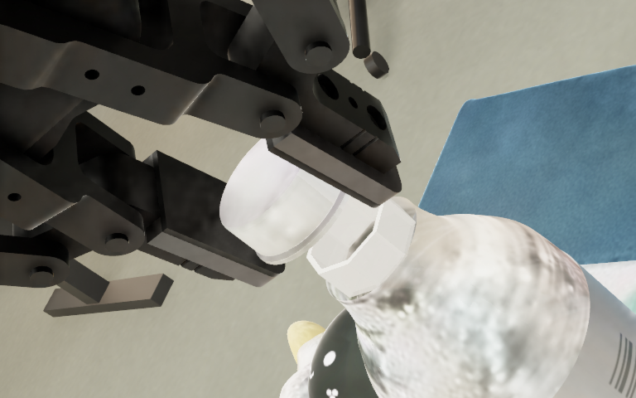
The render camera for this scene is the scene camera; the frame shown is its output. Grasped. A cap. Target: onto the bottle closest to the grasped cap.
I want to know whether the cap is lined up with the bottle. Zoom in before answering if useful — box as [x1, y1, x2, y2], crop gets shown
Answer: [230, 50, 480, 300]
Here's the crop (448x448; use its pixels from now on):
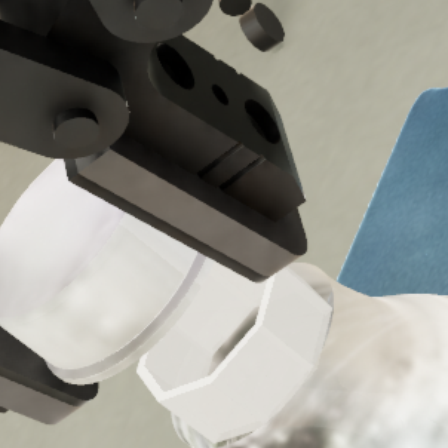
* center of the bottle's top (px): (205, 318)
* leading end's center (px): (135, 281)
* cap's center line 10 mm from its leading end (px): (80, 237)
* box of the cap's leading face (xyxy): [50, 182, 225, 385]
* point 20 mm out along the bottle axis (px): (97, 234)
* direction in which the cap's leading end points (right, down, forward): [0.69, 0.56, 0.46]
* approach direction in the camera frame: [0.70, 0.55, 0.45]
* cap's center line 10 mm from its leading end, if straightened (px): (79, 238)
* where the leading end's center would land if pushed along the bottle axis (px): (207, 337)

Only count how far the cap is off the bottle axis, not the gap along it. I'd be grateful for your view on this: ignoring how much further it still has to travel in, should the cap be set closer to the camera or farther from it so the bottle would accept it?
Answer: farther

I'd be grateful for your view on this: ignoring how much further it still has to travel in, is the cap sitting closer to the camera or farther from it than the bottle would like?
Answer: closer

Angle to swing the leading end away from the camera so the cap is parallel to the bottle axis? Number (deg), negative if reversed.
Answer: 0
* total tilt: 1 degree
